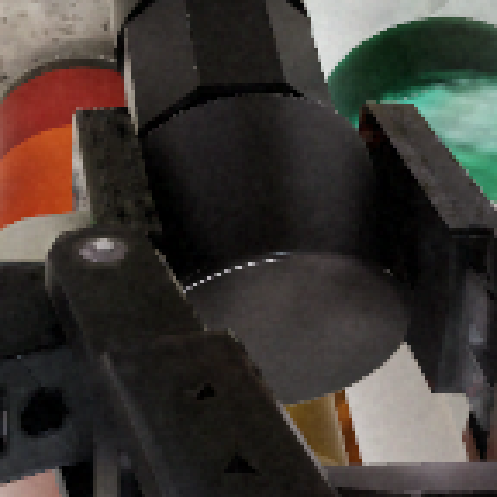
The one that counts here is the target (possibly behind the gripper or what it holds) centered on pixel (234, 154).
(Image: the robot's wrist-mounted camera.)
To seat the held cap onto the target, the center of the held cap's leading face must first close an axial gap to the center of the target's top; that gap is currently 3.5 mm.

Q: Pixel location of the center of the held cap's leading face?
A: x=241, y=181

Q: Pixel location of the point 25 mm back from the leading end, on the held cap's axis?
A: x=275, y=334

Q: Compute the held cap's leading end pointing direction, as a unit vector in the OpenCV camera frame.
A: [-0.02, -0.66, 0.76]

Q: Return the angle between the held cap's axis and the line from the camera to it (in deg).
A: 49°

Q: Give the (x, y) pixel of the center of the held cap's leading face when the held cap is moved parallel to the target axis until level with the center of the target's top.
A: x=237, y=162

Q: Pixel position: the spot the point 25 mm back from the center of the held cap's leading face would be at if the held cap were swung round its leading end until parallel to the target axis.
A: x=272, y=335

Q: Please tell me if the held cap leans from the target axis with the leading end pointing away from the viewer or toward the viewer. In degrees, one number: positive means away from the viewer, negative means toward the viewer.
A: 0

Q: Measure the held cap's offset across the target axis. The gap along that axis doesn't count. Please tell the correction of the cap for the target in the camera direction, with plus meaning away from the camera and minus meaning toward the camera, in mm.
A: -1.8 mm
